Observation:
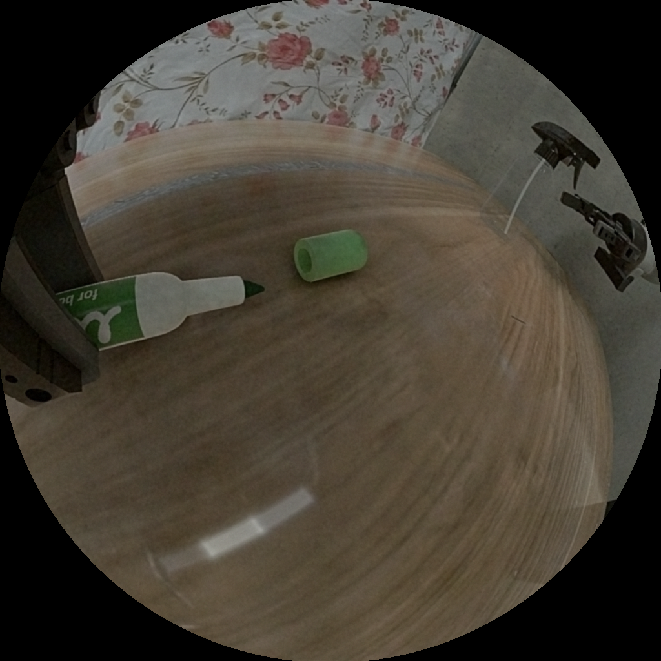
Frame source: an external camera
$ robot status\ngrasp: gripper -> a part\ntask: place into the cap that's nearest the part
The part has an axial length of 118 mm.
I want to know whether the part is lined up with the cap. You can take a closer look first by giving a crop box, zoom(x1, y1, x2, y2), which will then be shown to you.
zoom(70, 140, 320, 390)
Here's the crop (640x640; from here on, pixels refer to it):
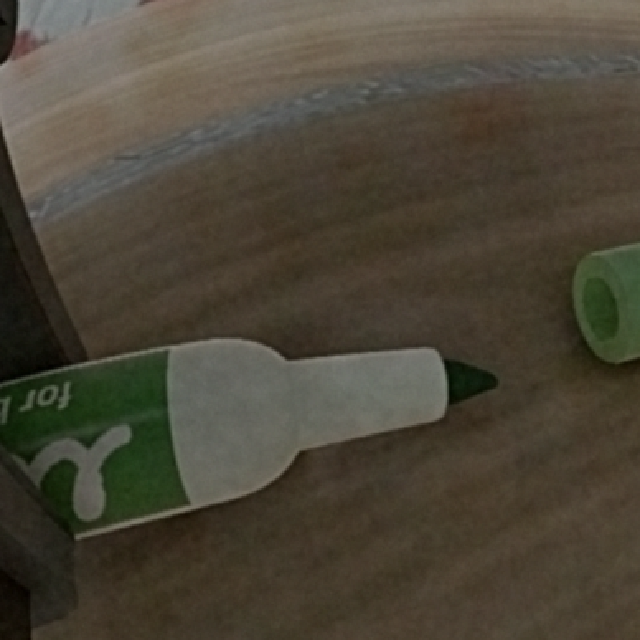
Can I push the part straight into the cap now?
Not yet. Tilt the part's tail end 10 degrees down in the image and 5 degrees away from the camera, pivoting on its leading end. Shift the part 4.7 mm up in the image and 7.2 mm away from the camera. Then guide it straight in.
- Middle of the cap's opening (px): x=600, y=309
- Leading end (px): x=494, y=378
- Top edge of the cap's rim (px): x=591, y=276
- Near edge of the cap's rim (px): x=616, y=303
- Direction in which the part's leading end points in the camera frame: [0.78, -0.20, 0.60]
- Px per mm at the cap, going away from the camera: 3.5
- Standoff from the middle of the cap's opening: 19.5 mm
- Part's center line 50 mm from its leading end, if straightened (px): x=93, y=543
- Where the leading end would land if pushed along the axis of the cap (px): x=635, y=336
